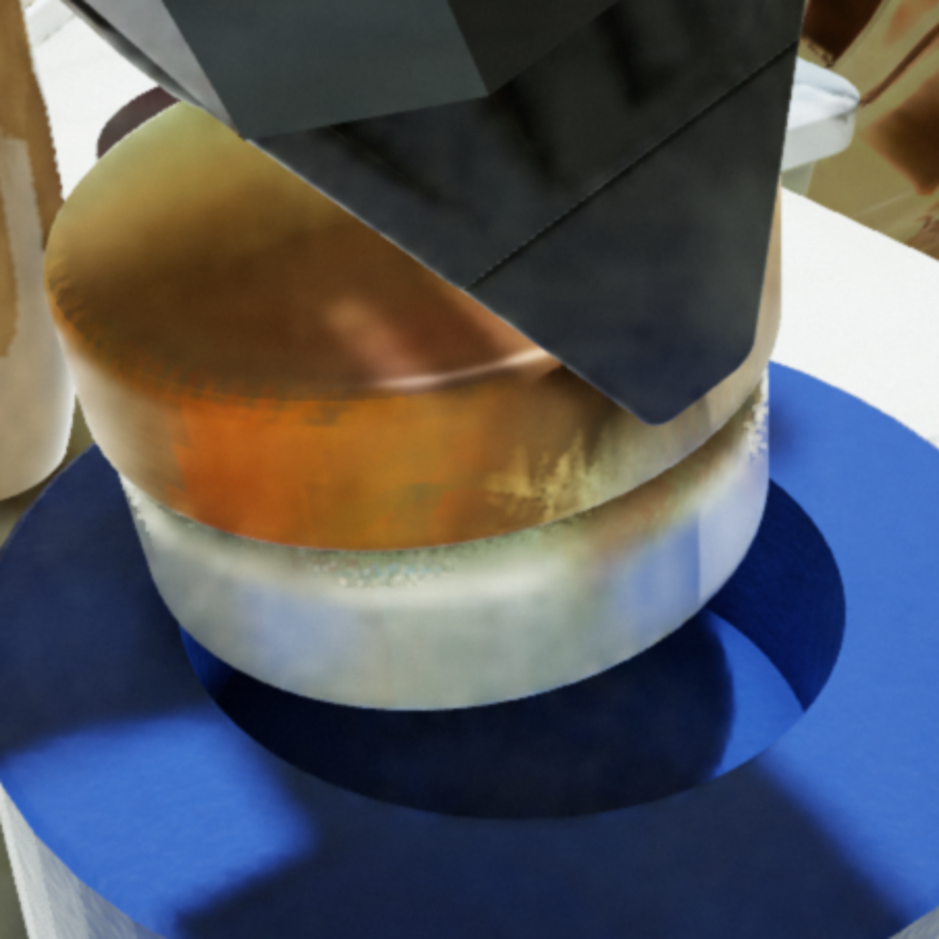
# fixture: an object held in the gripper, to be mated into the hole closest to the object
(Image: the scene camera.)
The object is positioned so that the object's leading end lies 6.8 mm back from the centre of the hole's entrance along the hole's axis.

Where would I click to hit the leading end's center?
(452, 488)
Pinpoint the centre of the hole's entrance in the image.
(507, 574)
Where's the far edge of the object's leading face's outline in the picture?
(453, 317)
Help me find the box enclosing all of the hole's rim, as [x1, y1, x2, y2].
[178, 398, 843, 818]
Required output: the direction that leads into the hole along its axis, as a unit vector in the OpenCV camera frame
[0.03, 0.82, 0.58]
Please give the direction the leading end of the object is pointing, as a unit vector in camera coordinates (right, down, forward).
[0.14, 0.77, 0.62]
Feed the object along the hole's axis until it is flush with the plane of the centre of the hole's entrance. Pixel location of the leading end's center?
(452, 536)
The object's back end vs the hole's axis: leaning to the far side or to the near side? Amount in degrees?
Near side, 4°
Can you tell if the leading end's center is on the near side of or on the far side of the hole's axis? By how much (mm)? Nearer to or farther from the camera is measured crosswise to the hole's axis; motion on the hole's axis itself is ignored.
Far side, 6.9 mm
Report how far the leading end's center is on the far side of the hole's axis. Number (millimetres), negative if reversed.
6.9
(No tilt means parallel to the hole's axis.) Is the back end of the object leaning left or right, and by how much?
Left, 6°
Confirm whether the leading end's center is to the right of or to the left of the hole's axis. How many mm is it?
Left, 6.1 mm
